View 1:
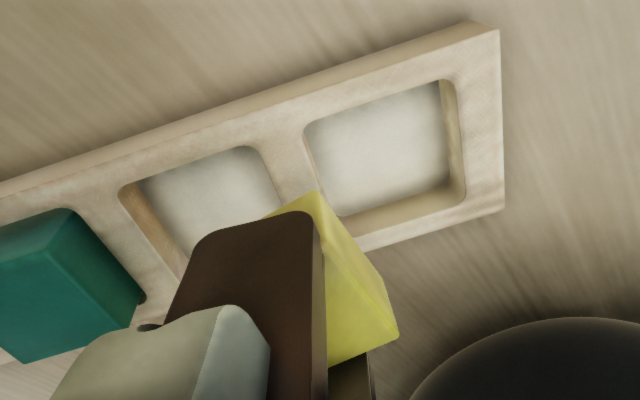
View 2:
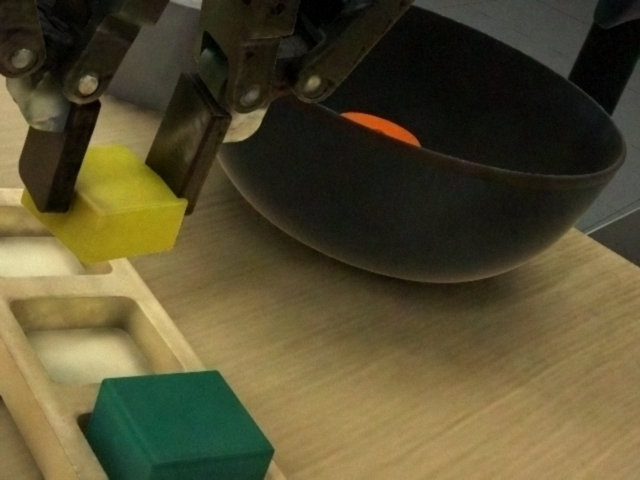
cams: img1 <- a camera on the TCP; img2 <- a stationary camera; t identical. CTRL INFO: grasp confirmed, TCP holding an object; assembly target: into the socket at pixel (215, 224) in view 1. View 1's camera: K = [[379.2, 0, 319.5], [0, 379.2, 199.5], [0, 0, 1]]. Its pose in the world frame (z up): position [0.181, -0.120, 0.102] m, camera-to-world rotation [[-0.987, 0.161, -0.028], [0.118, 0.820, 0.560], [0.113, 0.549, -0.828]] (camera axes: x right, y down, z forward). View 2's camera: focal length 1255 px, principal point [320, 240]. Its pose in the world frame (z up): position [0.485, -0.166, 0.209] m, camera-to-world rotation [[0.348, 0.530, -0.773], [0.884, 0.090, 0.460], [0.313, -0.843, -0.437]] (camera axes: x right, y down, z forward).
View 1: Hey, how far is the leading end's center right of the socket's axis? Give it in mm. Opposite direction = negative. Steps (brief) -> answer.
Leading end at [291, 267], socket at [215, 224]
Gap along the axis ≈ 23.6 mm
Pushed straight in, it lands at [286, 208]
Its miss has a component of 70.0 px right
Scale that way ≈ 3.63 px/mm
Offset = 70.0 / 3.63 = 19.3 mm
Answer: +19.3
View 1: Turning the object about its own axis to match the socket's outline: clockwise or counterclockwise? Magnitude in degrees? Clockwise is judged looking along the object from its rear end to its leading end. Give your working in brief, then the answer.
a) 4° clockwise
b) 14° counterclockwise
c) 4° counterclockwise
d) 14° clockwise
Across its leading end, its midline runs from [234, 296] to [353, 236]
Matched to the socket, that would run from [225, 286] to [359, 248]
So it's rolled about 14° counterclockwise
Answer: d
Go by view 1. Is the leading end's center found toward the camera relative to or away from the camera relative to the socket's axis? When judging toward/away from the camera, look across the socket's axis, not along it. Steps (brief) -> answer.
View 1: leading end at [291, 267], socket at [215, 224]
View 2: leading end at [96, 227], socket at [96, 337]
Let g be the gap along the axis, d the offset away from view 1's camera, and s the offset to the right in view 1
s ≈ 19.3 mm
In view 1 it looks 6.9 mm out along the axis: 0.61 g + 0.78 d - 0.11 s = 6.9
In view 2 it looks 29.8 mm out along the axis: 0.84 g + 0.06 d + 0.55 s = 29.8
Solving: g = 23.3 mm, d = -6.7 mm
Answer: Toward
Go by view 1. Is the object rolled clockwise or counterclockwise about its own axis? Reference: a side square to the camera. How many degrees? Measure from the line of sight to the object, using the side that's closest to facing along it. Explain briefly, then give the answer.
Across its leading end, its midline runs from [234, 296] to [353, 236]
Square to the camera, that would run from [219, 272] to [360, 263]
So it's rolled about 31° counterclockwise
Answer: Counterclockwise, 31°
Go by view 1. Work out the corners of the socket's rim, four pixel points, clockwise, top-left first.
[109, 189], [253, 141], [304, 254], [185, 290]
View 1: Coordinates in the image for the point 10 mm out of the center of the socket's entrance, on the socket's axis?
[211, 248]
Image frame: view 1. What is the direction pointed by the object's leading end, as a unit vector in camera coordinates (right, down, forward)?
[-0.09, -0.57, 0.82]
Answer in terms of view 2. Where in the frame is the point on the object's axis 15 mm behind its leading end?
[110, 181]
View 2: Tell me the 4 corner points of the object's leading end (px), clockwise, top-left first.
[18, 202], [107, 191], [173, 250], [83, 266]
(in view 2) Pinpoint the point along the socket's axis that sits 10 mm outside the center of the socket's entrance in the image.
[105, 308]
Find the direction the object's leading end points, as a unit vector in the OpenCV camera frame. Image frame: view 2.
[-0.34, 0.83, 0.45]
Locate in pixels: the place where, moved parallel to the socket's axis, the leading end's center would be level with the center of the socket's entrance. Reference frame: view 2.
[77, 295]
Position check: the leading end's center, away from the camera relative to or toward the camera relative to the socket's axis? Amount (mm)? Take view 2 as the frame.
Away, 18.6 mm
